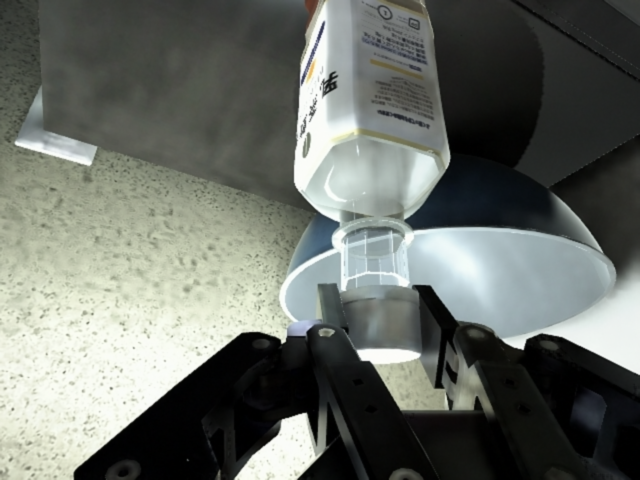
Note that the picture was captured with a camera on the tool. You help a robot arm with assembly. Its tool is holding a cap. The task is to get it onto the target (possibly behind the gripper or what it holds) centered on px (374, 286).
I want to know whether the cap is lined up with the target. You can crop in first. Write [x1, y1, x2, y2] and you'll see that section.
[300, 260, 430, 390]
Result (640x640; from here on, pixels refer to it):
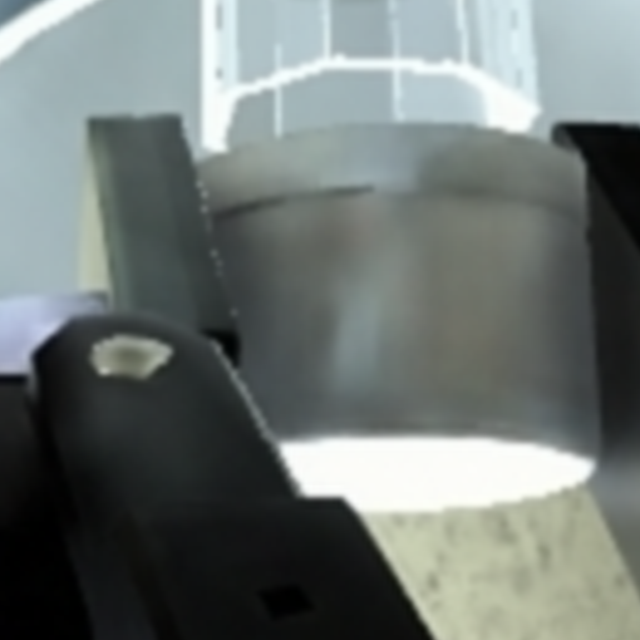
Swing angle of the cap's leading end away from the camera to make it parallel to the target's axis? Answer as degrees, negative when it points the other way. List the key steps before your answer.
If it were straight, the cap would be seen about 68° from end-on
It's seen about 72° from end-on
Its rear end leans 72 - 68 = 4° further from the camera, so its leading end points nearer to the camera
=> 4
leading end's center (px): (374, 188)
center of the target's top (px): (366, 128)
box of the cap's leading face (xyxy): [167, 119, 586, 246]
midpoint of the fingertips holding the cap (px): (354, 232)
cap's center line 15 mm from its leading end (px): (386, 386)
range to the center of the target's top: 17.2 cm
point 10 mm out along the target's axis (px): (371, 250)
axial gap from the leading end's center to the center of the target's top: 5.7 mm
